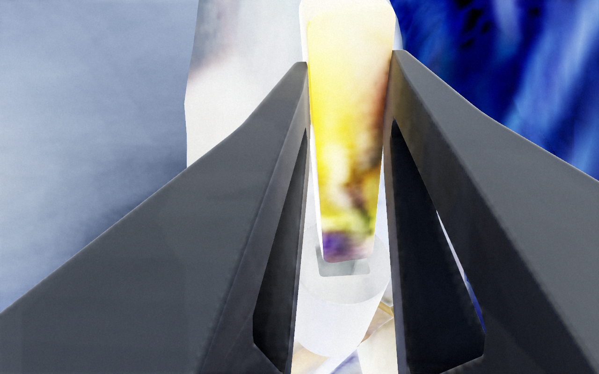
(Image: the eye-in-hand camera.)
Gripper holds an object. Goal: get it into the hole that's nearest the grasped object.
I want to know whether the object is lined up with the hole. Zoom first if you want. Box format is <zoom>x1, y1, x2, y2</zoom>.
<zoom>240, 80, 470, 310</zoom>
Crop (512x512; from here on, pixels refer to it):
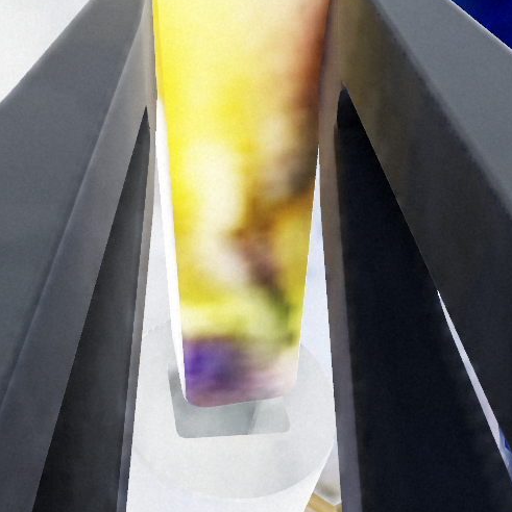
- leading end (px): (232, 370)
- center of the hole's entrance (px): (227, 395)
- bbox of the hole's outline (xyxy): [165, 356, 292, 439]
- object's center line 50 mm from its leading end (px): (232, 127)
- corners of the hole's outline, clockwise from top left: (165, 361), (272, 356), (292, 432), (177, 439)
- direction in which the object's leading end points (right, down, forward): [0.09, 0.71, 0.70]
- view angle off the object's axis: 36°
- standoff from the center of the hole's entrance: 10.7 mm
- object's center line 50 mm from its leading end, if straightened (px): (291, 130)
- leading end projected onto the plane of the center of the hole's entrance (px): (223, 406)
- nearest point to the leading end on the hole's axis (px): (235, 360)

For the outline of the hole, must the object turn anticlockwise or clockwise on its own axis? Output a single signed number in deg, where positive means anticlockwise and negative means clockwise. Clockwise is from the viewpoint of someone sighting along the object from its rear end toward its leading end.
-1

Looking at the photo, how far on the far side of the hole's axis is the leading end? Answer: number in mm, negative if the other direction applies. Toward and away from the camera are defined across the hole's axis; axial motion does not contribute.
-2.3

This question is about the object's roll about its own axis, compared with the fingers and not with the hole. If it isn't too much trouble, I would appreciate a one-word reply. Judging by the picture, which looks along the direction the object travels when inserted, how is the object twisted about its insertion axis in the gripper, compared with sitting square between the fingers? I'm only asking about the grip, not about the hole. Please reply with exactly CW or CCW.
CCW

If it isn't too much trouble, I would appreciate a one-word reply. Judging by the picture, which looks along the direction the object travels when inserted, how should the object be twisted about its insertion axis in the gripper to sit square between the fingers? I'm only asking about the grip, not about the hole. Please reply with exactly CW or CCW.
CW

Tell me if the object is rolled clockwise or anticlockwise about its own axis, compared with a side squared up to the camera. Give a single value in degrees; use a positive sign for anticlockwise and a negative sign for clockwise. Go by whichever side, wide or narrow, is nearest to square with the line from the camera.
11
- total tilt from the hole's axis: 8°
